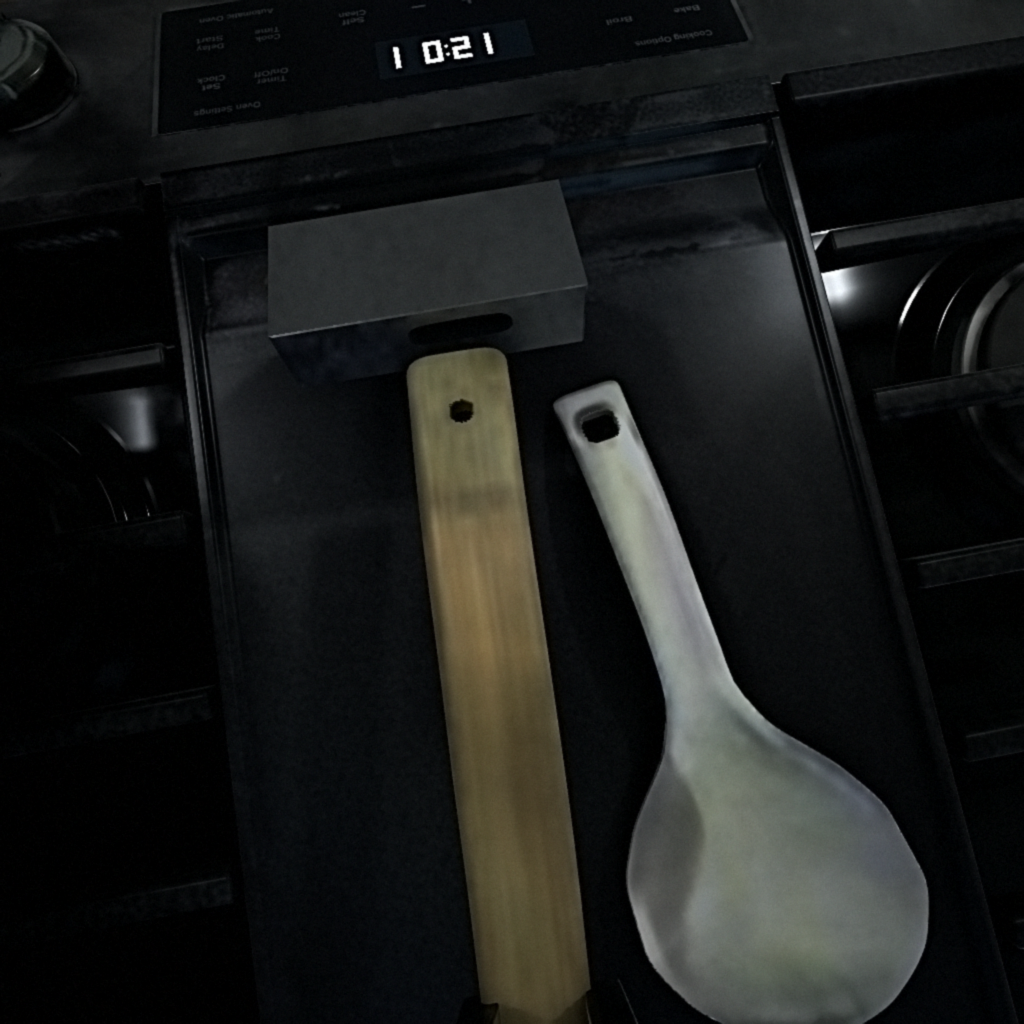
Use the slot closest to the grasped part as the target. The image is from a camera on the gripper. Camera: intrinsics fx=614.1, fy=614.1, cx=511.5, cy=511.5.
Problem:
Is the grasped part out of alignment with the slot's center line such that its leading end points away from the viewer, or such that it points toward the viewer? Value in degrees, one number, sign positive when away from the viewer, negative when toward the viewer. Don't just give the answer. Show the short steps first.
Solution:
If it were straight, the grasped part would be seen about 51° from end-on
It's seen about 55° from end-on
Its rear end leans 55 - 51 = 4° away from the viewer, so its leading end points toward the viewer
Answer: -4
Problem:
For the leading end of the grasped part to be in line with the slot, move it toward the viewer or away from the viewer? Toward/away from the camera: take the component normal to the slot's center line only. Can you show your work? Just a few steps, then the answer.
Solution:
Leading end at (455, 357), slot at (460, 329)
Gap along the axis ≈ 7.0 mm
Pushed straight in, it lands at (452, 336)
Its miss has a component of 6.2 px away from the viewer
Scale that way ≈ 2.59 px/mm
Offset = 6.2 / 2.59 = 2.4 mm
Answer: Toward
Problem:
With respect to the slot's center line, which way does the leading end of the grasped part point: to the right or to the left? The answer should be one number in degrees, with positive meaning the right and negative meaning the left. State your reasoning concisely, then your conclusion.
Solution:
Leading end at (455, 357)
50 mm back along its center line: (480, 536)
If it were straight, that would be at (482, 531)
The difference has a component of 2.9 px to the left
At about 4.34 px/mm, that's 2.9 / 4.34 = 0.7 mm
Its rear end leans asin(0.7 / 50) = 1° that way, so its leading end points to the right
Answer: 1
